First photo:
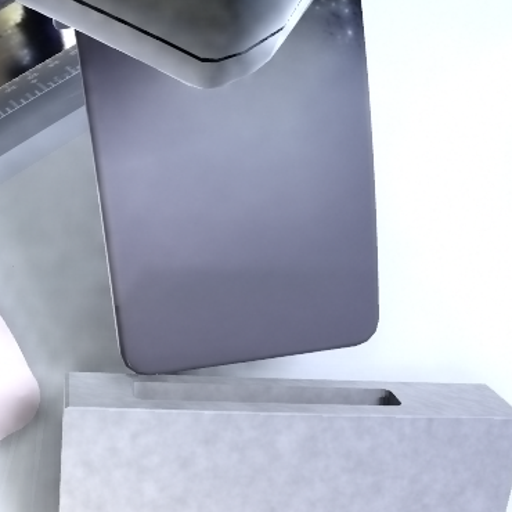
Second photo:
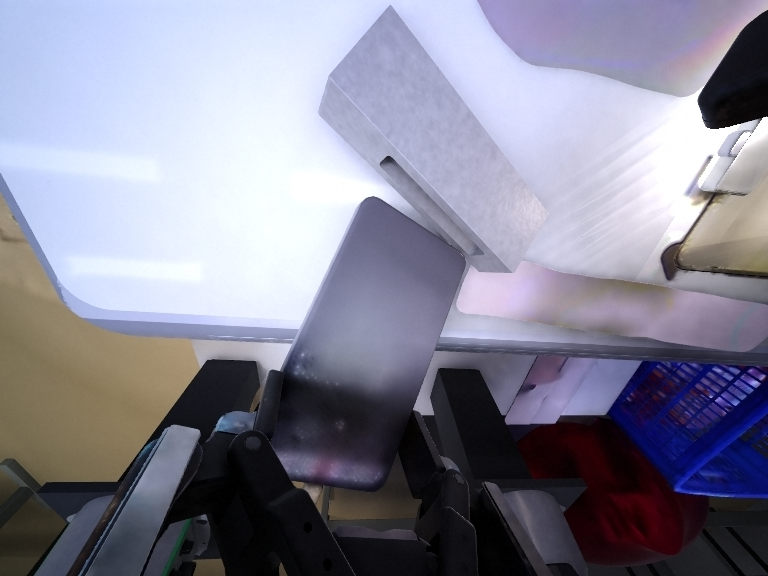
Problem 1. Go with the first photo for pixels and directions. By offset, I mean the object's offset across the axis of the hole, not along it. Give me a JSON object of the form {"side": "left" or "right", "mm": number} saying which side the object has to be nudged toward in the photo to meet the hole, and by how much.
{"side": "right", "mm": 6.4}
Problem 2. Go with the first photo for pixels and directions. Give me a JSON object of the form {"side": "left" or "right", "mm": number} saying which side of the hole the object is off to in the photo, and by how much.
{"side": "left", "mm": 6.4}
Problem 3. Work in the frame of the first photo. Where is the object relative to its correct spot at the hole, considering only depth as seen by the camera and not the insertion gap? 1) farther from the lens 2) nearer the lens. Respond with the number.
1
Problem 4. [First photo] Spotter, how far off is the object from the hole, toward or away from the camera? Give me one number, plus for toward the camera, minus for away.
-13.6 mm
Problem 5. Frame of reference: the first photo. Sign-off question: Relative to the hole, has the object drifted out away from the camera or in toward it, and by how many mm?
Out away from the camera, 13.6 mm
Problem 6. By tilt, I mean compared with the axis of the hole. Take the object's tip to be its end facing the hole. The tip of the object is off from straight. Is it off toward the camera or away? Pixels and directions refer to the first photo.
away
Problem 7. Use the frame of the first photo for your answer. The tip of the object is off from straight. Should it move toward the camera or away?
toward
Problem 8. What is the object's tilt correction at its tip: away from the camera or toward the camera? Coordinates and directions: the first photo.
The tip needs 6.5° toward the camera.
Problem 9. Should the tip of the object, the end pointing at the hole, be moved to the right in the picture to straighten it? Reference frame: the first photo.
No
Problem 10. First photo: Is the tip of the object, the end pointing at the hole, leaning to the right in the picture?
Yes
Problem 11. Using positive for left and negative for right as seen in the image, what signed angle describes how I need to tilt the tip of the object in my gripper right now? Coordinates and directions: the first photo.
8.7°
